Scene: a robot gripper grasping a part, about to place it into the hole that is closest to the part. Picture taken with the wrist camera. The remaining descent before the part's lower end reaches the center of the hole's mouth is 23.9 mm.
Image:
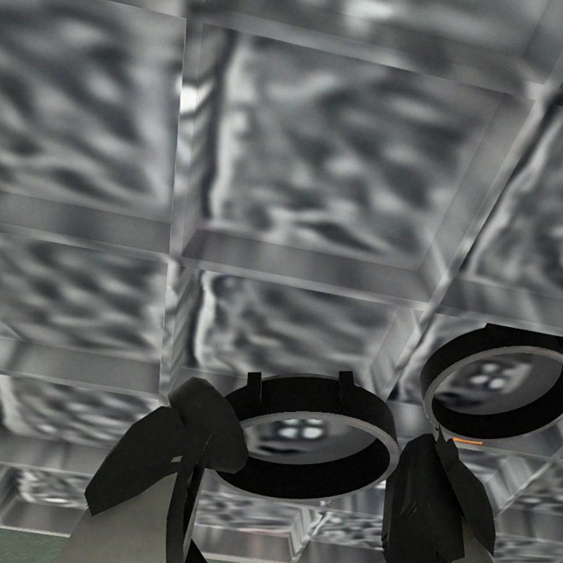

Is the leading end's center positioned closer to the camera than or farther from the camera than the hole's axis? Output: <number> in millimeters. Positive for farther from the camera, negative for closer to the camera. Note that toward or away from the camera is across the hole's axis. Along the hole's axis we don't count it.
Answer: -3.4
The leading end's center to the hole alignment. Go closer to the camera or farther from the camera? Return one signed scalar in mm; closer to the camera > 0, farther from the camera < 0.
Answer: -3.4
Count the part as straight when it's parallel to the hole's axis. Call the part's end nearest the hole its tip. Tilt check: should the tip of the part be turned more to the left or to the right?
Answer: right
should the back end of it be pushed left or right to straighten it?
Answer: left
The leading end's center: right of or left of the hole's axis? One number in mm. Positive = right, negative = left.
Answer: 5.0
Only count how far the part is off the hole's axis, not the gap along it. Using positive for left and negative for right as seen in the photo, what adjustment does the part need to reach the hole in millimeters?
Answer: +5.0 mm
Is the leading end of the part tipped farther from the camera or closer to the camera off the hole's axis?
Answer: Closer
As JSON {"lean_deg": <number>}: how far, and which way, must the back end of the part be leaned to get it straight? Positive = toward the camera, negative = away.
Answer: {"lean_deg": 5.7}
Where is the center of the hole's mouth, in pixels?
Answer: (283, 357)
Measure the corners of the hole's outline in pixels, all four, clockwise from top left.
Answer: (179, 265), (424, 310), (362, 426), (167, 395)
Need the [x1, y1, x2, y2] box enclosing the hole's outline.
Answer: [167, 265, 424, 426]
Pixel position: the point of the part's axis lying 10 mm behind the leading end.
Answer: (300, 456)
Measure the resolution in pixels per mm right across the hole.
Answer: 3.3
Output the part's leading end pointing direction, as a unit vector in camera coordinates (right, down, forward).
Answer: [0.00, -0.71, 0.71]
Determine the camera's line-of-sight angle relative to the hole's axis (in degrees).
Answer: 48.1
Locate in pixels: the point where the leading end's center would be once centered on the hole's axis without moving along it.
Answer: (280, 426)
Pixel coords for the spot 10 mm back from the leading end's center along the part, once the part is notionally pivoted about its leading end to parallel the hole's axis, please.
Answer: (299, 454)
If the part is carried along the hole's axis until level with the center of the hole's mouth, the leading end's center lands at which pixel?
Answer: (300, 349)
